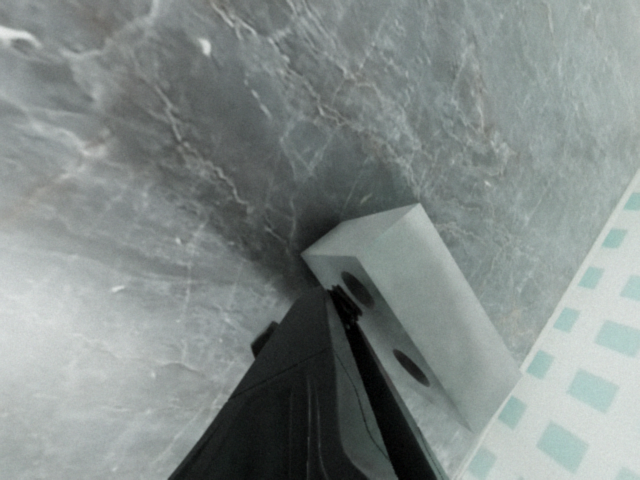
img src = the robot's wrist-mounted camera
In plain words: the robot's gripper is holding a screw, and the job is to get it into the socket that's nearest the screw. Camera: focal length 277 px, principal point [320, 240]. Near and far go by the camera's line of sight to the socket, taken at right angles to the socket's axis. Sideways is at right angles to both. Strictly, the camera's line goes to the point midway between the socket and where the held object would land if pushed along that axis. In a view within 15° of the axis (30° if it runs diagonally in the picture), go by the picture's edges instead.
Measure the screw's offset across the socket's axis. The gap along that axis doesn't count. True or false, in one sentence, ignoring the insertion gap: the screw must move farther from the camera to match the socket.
False, it must not move farther from the camera.
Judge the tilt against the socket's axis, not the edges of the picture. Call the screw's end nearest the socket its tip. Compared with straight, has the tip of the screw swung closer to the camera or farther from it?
closer
